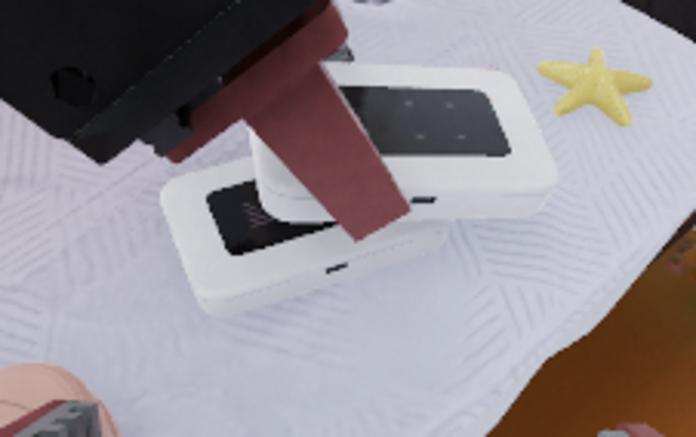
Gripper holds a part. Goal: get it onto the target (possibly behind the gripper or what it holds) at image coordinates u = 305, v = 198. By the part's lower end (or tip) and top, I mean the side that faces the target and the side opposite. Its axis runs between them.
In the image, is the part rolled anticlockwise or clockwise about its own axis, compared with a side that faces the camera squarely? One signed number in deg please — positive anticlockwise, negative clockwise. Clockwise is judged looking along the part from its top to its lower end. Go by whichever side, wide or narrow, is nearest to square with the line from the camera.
24
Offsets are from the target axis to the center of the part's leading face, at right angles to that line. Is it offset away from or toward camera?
Away
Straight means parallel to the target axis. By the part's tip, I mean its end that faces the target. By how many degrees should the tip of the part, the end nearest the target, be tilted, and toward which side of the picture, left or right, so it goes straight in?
9° to the right
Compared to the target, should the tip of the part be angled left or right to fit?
Right.
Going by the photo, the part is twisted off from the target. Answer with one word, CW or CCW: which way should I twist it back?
CCW
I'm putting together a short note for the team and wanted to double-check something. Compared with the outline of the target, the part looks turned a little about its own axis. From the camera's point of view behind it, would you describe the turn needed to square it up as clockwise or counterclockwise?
Counterclockwise
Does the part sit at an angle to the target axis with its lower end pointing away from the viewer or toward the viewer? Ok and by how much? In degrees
toward, 1°
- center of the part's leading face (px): (394, 158)
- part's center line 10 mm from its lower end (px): (402, 131)
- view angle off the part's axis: 52°
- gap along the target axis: 12.4 mm
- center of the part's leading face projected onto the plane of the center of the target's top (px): (391, 187)
